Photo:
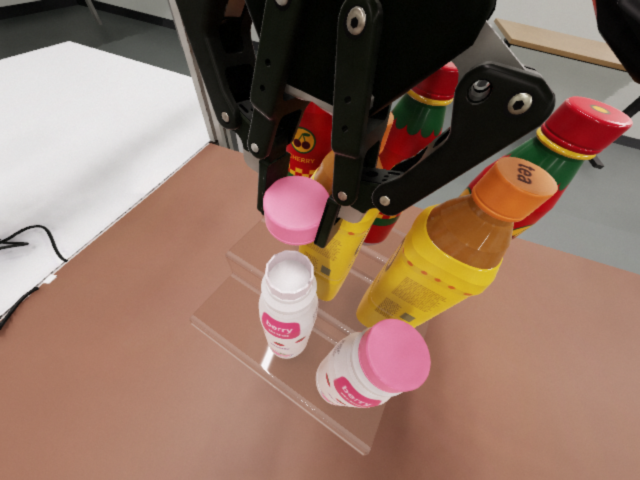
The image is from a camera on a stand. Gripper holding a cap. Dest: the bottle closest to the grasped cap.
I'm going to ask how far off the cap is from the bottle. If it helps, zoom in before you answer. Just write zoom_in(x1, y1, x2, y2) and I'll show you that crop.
zoom_in(220, 180, 370, 330)
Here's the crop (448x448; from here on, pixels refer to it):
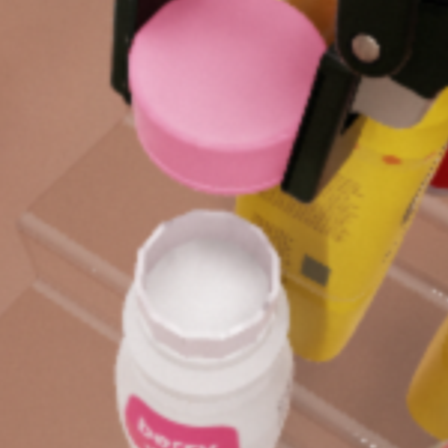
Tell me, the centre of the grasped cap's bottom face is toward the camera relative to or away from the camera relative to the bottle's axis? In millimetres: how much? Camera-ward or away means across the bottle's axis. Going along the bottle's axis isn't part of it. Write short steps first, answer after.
Bottom at (229, 115), bottle at (208, 270)
Gap along the axis ≈ 30.6 mm
Pushed straight on, it lands at (225, 194)
Its miss has a component of 77.3 px away from the camera
Scale that way ≈ 3.57 px/mm
Offset = 77.3 / 3.57 = 21.7 mm
So: 21.7 mm away
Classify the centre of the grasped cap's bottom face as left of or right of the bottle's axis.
Right
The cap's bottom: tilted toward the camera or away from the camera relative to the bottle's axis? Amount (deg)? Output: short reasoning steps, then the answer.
If it were straight, the cap would be seen about 40° from end-on
It's seen about 33° from end-on
Its back end leans 40 - 33 = 7° toward the camera, so its bottom points away from the camera
So: 7° away
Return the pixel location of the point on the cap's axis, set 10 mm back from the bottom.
(230, 88)
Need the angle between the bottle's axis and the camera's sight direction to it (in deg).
27
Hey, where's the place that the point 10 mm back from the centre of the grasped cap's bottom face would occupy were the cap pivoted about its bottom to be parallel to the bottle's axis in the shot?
(231, 83)
